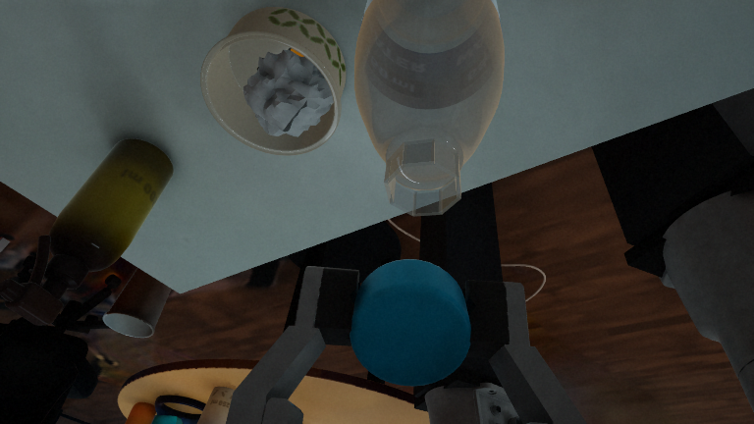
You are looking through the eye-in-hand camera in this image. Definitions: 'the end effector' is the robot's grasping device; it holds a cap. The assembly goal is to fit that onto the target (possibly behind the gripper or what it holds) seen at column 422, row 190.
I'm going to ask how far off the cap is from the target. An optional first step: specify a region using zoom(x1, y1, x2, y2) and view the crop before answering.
zoom(220, 120, 500, 400)
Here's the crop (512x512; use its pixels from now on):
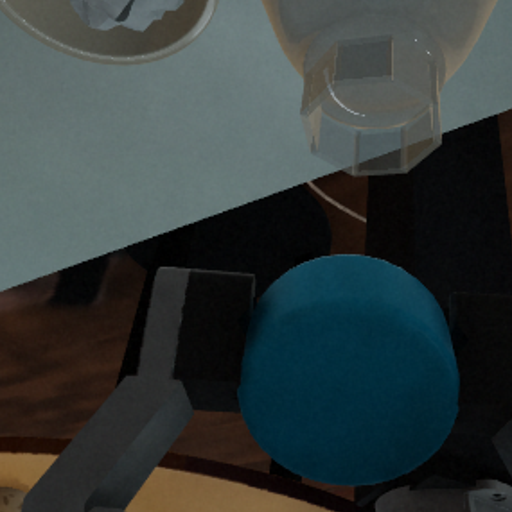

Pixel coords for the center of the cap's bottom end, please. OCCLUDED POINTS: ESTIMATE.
(347, 340)

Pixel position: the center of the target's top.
(370, 129)

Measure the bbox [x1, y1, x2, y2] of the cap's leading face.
[248, 251, 447, 422]

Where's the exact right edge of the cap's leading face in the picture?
(448, 345)

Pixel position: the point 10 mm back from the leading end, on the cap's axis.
(347, 378)

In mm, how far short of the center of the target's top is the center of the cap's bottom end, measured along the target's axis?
37.0 mm

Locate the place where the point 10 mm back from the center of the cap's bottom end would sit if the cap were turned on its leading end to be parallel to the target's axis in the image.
(343, 400)

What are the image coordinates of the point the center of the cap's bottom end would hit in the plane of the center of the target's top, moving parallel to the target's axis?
(357, 167)

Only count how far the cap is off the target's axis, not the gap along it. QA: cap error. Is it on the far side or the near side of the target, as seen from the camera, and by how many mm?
Far side, 10.1 mm

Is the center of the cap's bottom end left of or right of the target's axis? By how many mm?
2.1 mm left

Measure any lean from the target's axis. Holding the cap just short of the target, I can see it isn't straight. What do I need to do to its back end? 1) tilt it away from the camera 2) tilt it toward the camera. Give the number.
1

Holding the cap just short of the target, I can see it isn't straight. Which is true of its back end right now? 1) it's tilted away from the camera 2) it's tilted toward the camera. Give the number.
2

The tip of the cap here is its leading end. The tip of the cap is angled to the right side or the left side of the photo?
It is angled to the left side.

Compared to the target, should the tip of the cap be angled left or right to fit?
Right.
